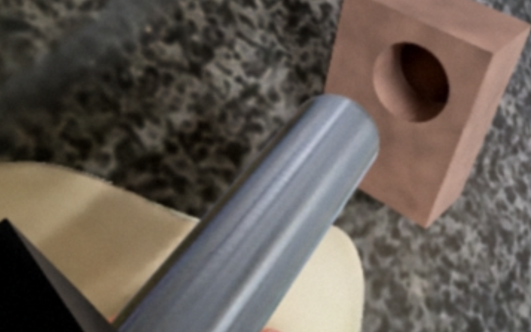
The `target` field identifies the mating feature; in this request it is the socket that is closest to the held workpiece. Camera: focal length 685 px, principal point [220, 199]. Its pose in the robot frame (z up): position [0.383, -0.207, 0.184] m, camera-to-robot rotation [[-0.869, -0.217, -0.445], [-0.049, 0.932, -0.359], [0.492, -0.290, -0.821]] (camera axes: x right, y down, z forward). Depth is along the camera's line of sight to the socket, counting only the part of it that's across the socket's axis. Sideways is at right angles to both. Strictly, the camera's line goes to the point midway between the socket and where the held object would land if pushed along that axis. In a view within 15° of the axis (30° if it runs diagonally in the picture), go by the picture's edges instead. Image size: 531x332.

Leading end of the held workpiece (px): [336, 133]
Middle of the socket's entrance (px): [409, 83]
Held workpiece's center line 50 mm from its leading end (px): [245, 252]
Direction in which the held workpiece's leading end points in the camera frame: [0.50, -0.57, 0.66]
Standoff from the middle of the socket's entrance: 41 mm
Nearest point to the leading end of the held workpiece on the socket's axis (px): [328, 139]
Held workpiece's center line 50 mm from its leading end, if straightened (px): [202, 226]
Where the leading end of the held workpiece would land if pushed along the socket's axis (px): [418, 77]

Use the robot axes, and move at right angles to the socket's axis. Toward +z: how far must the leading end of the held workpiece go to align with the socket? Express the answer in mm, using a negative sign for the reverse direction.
-4

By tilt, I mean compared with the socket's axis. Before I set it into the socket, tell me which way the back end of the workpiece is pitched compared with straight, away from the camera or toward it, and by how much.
Toward the camera by 7°

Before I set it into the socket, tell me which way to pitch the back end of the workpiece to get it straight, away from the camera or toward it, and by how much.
Away from the camera by 7°

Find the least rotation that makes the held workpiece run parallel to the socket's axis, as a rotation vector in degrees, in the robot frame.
[-5, 6, -11]

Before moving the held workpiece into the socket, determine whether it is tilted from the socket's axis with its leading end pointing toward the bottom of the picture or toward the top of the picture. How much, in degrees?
Up, 11°

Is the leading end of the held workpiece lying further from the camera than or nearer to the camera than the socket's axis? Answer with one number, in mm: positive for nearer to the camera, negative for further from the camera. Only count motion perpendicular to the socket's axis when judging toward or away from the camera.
+4

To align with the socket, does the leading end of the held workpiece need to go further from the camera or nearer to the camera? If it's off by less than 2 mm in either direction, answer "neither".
Further
